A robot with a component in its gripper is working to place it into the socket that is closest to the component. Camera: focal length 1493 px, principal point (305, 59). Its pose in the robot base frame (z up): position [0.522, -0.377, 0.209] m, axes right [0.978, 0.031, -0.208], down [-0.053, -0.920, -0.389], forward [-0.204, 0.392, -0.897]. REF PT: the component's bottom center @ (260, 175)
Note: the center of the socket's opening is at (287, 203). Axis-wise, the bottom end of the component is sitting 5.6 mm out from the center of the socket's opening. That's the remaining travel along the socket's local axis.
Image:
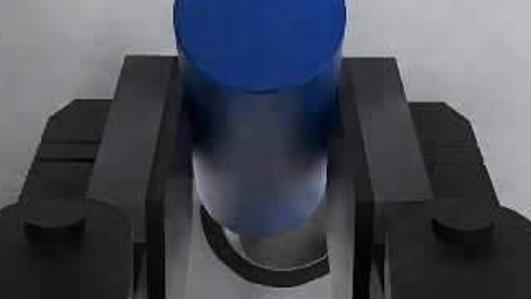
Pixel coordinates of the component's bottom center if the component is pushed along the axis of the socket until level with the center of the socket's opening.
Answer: (271, 189)

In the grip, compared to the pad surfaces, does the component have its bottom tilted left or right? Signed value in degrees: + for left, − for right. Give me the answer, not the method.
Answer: 0

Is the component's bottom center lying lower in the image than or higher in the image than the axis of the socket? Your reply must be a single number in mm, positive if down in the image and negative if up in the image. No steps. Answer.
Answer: -1.9

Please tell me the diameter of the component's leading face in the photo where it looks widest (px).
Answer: 131

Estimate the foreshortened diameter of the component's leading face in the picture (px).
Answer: 124

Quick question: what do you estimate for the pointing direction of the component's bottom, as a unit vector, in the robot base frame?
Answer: [-0.23, 0.01, -0.97]

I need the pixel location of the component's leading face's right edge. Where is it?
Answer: (326, 175)

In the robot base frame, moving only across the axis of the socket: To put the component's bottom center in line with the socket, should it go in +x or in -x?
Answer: +x

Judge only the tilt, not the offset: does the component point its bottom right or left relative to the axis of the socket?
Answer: Left

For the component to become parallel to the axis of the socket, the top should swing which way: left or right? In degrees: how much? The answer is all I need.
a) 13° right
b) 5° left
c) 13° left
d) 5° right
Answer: c

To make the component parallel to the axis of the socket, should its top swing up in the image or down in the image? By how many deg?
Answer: 1° up

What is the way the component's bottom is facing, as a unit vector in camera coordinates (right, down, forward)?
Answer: [-0.03, 0.38, 0.93]

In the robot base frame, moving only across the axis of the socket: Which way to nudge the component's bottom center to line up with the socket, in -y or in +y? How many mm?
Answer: 1.8 mm -y

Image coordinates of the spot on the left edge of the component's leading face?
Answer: (195, 175)

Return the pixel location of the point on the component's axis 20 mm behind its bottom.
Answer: (260, 119)
